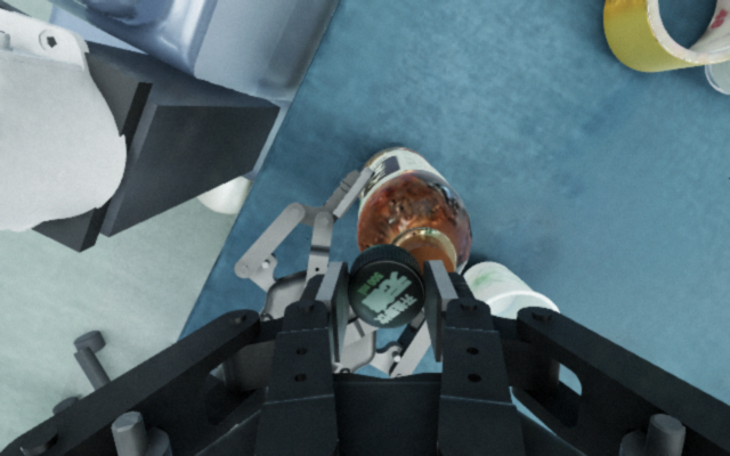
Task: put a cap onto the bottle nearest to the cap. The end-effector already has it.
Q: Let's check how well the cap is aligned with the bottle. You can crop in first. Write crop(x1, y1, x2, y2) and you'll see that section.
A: crop(220, 160, 460, 400)
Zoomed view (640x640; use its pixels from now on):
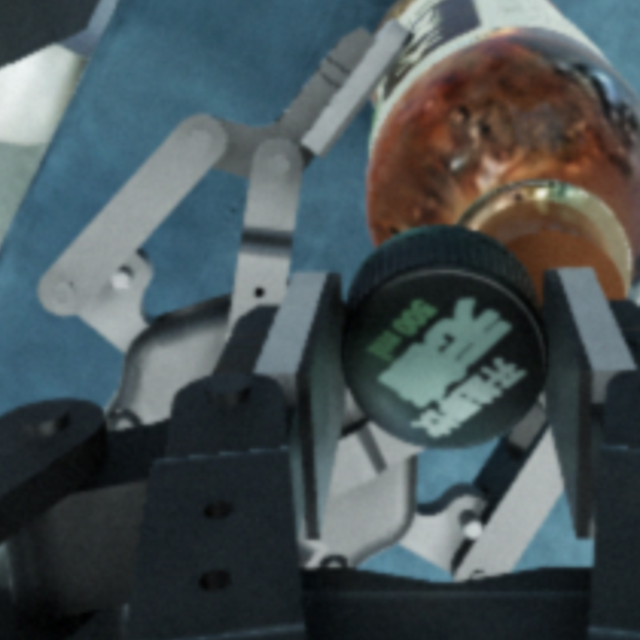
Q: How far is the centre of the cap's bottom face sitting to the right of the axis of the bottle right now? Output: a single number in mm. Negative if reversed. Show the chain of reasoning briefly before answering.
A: Leading end at (442, 315), bottle at (547, 304)
Gap along the axis ≈ 3.7 mm
Pushed straight on, it lands at (442, 305)
Its miss has a component of 104.5 px to the left
Scale that way ≈ 6.23 px/mm
Offset = 104.5 / 6.23 = 16.8 mm
Answer: -16.8
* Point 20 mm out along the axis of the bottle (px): (560, 360)
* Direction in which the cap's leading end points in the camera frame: [0.05, -0.29, 0.96]
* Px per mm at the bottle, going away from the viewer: 5.7
